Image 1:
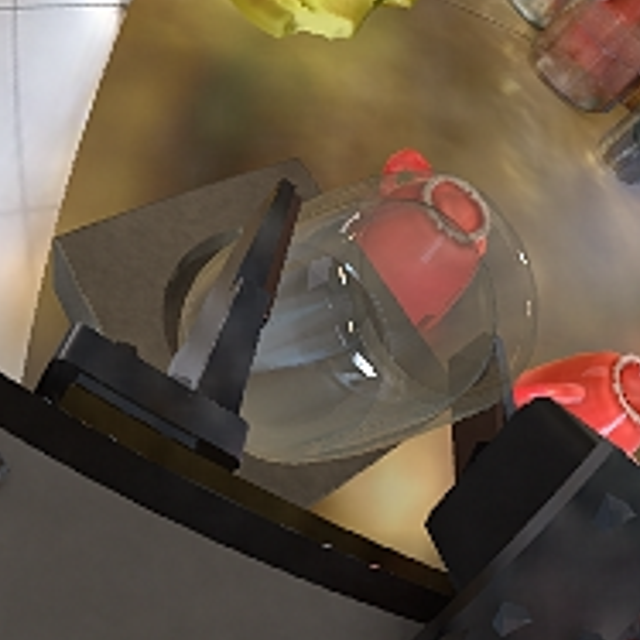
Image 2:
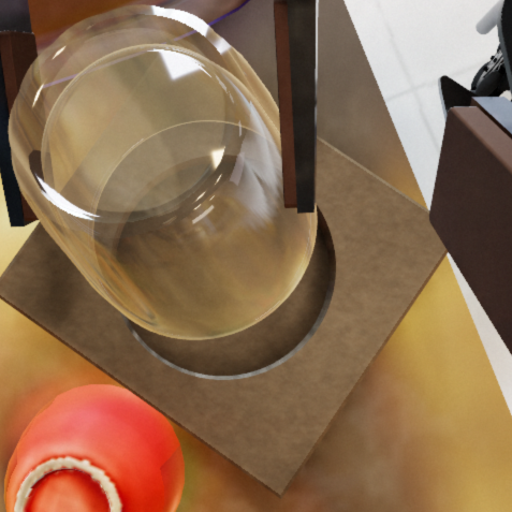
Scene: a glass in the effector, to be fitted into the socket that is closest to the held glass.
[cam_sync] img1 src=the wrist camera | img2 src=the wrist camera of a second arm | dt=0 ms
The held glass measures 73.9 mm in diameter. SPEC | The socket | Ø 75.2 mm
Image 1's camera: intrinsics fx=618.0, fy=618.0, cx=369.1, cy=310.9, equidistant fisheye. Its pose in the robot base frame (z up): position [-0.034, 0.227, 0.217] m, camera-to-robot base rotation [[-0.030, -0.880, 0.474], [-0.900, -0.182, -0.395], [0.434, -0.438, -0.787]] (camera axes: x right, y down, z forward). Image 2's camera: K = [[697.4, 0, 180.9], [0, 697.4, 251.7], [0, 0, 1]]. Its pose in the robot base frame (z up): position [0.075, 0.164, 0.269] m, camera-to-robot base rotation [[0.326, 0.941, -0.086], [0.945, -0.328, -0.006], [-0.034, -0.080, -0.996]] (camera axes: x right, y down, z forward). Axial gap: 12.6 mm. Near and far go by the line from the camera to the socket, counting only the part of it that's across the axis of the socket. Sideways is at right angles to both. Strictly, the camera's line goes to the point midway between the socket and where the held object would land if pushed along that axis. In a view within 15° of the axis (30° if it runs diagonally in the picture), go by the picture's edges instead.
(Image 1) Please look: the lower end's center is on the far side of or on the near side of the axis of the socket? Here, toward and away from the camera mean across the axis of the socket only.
Near side
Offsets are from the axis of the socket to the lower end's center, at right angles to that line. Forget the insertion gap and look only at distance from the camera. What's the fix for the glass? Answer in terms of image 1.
Move it away from the camera.
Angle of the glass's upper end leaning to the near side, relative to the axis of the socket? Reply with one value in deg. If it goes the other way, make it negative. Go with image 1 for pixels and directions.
8
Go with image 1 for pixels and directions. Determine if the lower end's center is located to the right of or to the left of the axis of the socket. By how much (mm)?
10 mm right
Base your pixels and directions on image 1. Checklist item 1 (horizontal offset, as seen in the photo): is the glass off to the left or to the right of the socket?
Right
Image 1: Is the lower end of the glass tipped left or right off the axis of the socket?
Left
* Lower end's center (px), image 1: x=291, y=345
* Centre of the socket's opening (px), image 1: x=271, y=320
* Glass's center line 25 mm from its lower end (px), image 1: x=329, y=331
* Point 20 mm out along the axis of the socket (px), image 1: x=290, y=293
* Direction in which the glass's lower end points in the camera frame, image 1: [-0.54, 0.21, 0.82]
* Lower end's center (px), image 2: x=198, y=224
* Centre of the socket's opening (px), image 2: x=222, y=265
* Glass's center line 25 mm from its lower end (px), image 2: x=181, y=199
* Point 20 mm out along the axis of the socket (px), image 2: x=224, y=261
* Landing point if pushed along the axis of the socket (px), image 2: x=199, y=228
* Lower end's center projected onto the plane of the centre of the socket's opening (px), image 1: x=278, y=360
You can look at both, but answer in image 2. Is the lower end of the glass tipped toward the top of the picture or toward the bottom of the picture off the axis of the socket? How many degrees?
10° down
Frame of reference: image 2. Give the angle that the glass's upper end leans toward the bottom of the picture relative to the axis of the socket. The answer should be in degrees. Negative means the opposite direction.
-10
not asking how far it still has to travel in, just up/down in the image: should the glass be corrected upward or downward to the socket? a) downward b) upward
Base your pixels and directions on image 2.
a
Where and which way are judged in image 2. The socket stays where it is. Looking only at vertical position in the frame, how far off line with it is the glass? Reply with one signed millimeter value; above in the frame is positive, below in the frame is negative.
+12 mm
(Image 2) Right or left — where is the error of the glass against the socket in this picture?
Left
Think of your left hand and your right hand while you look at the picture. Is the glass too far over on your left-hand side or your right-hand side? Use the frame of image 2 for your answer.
It's too far over on the left-hand side.
